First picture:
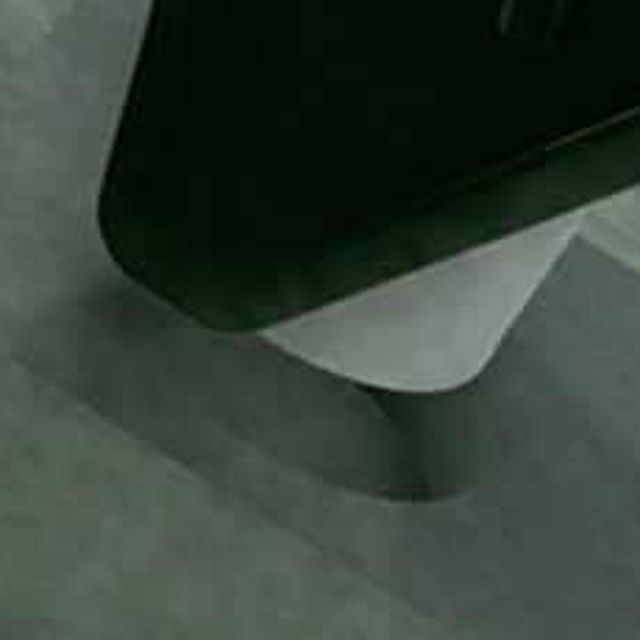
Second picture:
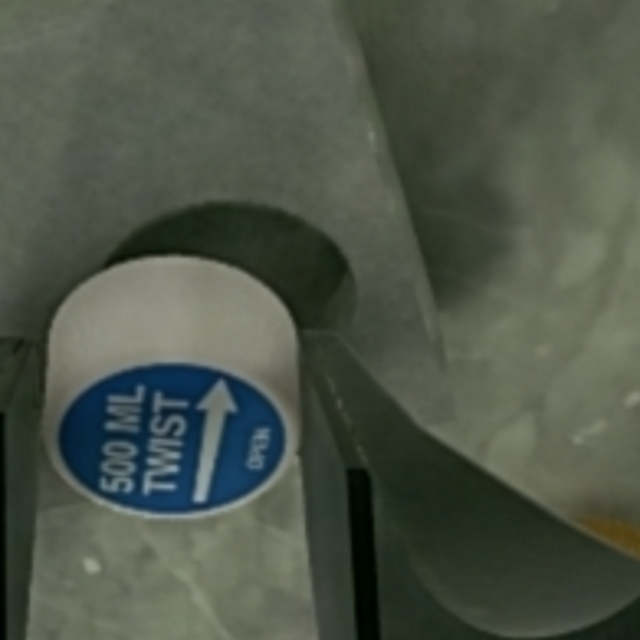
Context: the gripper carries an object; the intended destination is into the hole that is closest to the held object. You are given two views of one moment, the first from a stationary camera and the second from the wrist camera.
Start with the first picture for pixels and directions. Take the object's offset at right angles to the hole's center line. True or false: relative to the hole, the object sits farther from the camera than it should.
True

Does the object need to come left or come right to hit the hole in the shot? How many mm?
Right, 3.1 mm

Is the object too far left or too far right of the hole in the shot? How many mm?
Left, 3.1 mm

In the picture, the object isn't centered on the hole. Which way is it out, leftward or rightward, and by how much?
Leftward, 3.1 mm
